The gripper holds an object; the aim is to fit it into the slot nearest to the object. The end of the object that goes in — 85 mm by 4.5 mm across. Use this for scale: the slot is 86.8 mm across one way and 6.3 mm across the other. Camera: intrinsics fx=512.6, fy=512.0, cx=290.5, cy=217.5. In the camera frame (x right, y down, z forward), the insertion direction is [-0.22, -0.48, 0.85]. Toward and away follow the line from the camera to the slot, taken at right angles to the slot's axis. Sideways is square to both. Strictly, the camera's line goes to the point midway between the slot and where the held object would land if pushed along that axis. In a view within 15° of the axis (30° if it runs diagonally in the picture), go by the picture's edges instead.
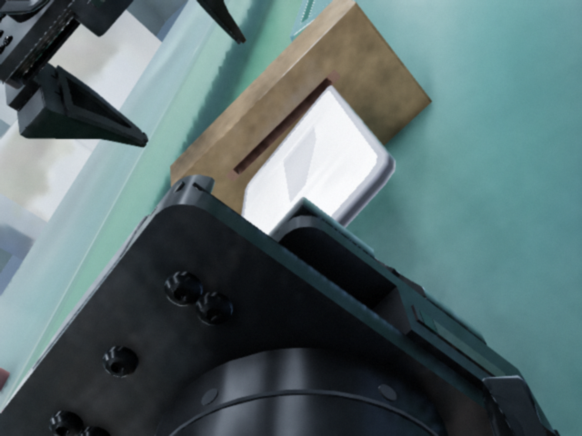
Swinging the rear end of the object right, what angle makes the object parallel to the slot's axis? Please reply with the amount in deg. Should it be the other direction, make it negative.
5

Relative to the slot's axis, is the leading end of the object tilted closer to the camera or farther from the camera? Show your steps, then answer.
Leading end at [289, 138]
50 mm back along its center line: [292, 159]
If it were straight, that would be at [308, 170]
The difference has a component of 16.4 px closer to the camera
At about 1.63 px/mm, that's 16.4 / 1.63 = 10.1 mm
Its rear end leans asin(10.1 / 50) = 12° that way, so its leading end points farther from the camera
=> Farther

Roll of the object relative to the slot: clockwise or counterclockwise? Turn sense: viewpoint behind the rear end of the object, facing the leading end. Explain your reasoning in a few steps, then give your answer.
Across its leading end, its midline runs from [252, 183] to [328, 91]
Matched to the slot, that would run from [246, 178] to [334, 96]
So it's rolled about 7° counterclockwise
=> Counterclockwise

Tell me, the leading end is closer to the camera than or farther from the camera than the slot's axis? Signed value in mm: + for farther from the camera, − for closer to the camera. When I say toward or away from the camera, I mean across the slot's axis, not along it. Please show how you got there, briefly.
Leading end at [289, 138], slot at [282, 127]
Gap along the axis ≈ 17.0 mm
Pushed straight in, it lands at [283, 129]
Its miss has a component of 2.8 px farther from the camera
Scale that way ≈ 1.41 px/mm
Offset = 2.8 / 1.41 = 2.0 mm
=> 2.0

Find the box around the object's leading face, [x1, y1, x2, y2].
[249, 88, 331, 185]

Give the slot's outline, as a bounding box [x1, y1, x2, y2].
[232, 76, 333, 175]

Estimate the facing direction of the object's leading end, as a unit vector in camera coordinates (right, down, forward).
[-0.03, -0.37, 0.93]

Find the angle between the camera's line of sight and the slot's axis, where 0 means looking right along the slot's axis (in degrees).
22

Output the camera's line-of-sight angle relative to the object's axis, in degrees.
13
